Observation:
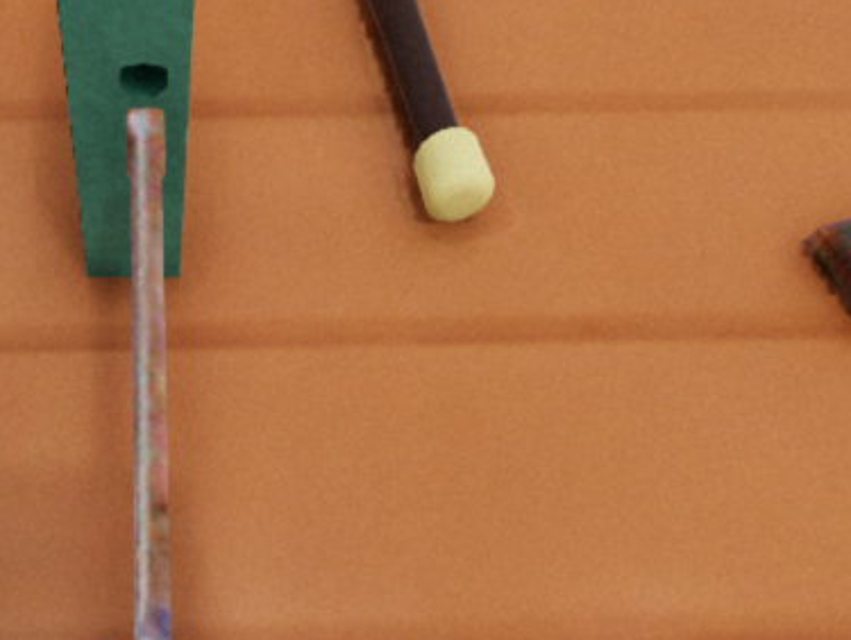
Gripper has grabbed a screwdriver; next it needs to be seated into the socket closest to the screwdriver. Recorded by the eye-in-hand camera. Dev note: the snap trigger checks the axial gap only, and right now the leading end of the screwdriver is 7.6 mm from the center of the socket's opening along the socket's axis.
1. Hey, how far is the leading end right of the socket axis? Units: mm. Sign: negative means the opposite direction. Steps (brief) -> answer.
Leading end at (145, 112), socket at (143, 81)
Gap along the axis ≈ 7.6 mm
Pushed straight in, it lands at (145, 72)
Its miss has a component of 1.5 px right
Scale that way ≈ 6.99 px/mm
Offset = 1.5 / 6.99 = 0.2 mm
So: 0.2

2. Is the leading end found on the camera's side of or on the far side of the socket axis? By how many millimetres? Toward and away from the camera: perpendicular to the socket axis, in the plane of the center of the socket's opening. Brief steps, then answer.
Leading end at (145, 112), socket at (143, 81)
Gap along the axis ≈ 7.6 mm
Pushed straight in, it lands at (145, 72)
Its miss has a component of 9.2 px towards the camera
Scale that way ≈ 6.0 px/mm
Offset = 9.2 / 6.0 = 1.5 mm
So: Camera's side, 1.5 mm

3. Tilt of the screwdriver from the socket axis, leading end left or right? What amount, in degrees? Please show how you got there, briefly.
Leading end at (145, 112)
50 mm back along its center line: (150, 457)
If it were straight, that would be at (145, 433)
The difference has a component of 5.1 px right
At about 8.35 px/mm, that's 5.1 / 8.35 = 0.6 mm
Its rear end leans asin(0.6 / 50) = 1° that way, so its leading end points left
So: Left, 1°

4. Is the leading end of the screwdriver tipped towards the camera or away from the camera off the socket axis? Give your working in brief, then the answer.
Leading end at (145, 112)
50 mm back along its center line: (150, 457)
If it were straight, that would be at (145, 433)
The difference has a component of 27.5 px away from the camera
At about 3.75 px/mm, that's 27.5 / 3.75 = 7.3 mm
Its rear end leans asin(7.3 / 50) = 8° that way, so its leading end points towards the camera
So: Towards
